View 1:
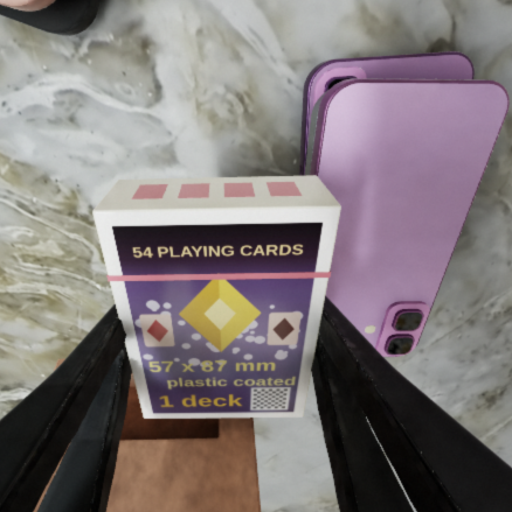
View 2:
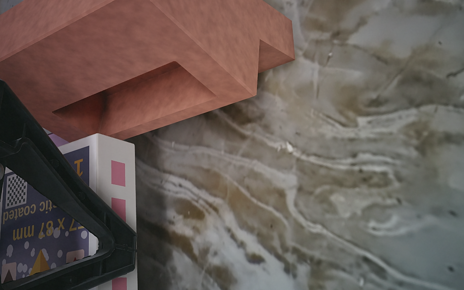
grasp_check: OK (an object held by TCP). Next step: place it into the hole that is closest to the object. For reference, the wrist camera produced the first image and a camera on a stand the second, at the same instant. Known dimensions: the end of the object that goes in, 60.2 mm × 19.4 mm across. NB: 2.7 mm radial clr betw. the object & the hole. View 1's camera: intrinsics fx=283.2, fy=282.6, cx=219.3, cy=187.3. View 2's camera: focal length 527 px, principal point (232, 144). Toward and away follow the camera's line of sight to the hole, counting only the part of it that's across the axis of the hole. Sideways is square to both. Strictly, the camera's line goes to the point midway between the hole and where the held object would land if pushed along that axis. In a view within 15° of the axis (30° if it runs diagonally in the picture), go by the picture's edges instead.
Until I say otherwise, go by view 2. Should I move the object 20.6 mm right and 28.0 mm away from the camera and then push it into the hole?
Not yet. That move goes the wrong way. Tilt the object's back end 12 degrees left and 8 degrees towards the camera, pivoting on its leading end. Shift the object 20.6 mm right and 28.0 mm towards the camera. Then slide it straight in.
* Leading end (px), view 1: (223, 391)
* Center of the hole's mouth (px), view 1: (143, 402)
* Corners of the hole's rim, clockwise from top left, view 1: (79, 372), (218, 368), (219, 438), (56, 441)
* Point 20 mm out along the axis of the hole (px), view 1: (134, 387)
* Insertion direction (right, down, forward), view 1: [0.02, 0.77, 0.64]
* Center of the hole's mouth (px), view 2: (131, 105)
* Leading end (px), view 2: (64, 155)
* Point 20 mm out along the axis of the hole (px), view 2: (122, 150)
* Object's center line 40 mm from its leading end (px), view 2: (62, 255)
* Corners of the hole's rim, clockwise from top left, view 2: (50, 112), (175, 60), (218, 97), (97, 139)
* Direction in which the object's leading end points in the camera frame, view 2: [-0.08, -0.95, 0.30]
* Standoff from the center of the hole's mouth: 13.5 mm
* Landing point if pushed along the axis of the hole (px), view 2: (71, 127)
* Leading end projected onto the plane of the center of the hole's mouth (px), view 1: (223, 400)
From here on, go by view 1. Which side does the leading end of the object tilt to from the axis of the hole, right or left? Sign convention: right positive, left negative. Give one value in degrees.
-6
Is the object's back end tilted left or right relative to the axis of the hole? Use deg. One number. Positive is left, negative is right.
-6
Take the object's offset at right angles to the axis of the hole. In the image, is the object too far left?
No
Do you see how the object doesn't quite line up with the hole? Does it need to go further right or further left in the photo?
It needs to go further left.
